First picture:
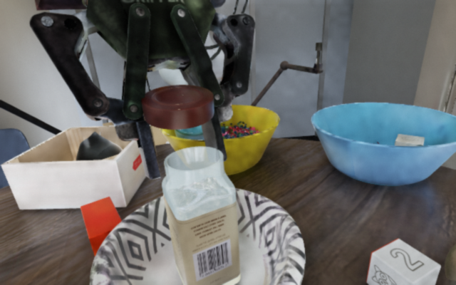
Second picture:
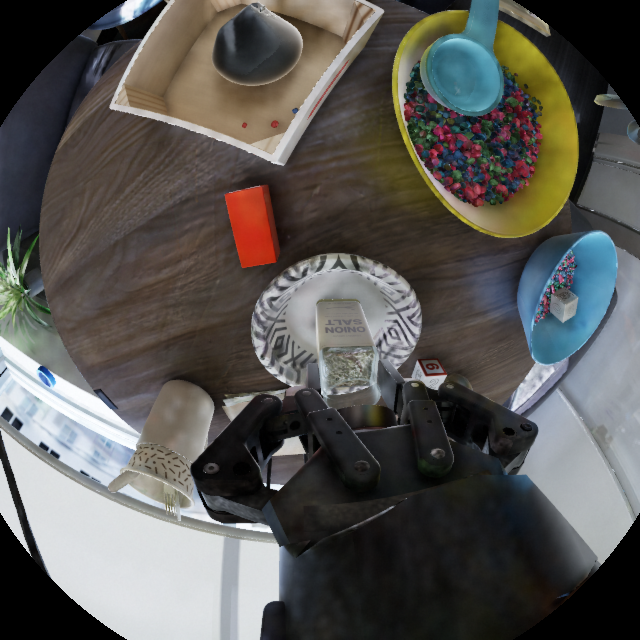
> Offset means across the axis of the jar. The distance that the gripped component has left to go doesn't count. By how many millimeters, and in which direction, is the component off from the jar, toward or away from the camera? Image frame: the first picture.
9.5 mm away from the camera

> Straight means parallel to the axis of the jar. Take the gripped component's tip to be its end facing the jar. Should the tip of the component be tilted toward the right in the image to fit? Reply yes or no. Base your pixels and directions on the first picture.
yes

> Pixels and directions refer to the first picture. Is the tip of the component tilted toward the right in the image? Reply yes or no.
no

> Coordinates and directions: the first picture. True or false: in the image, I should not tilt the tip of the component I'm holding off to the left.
True

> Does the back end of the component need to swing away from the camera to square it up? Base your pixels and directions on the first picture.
Yes

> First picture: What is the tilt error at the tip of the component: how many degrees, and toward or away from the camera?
10° away from the camera

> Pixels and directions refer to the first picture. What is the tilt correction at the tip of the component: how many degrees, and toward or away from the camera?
10° toward the camera

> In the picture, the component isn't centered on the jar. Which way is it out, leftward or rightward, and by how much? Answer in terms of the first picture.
Leftward, 5.4 mm
